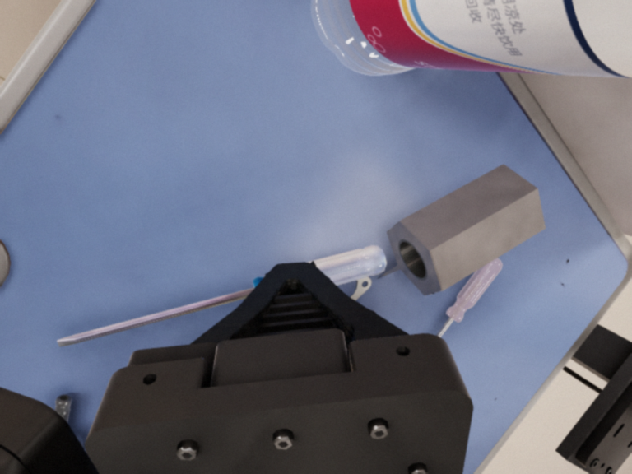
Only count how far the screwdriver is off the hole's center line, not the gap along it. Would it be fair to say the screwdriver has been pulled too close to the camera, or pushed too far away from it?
pushed
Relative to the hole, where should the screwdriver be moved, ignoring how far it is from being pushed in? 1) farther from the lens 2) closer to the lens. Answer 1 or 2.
2
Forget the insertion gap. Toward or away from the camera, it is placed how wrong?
Too far away from the camera
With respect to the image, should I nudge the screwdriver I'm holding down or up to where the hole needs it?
down
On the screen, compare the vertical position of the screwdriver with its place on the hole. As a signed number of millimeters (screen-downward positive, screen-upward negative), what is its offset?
-7 mm
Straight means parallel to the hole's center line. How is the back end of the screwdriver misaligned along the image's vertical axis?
Tilted up
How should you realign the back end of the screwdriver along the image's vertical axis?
Tilt it down
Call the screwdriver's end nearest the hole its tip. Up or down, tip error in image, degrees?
Down 14°
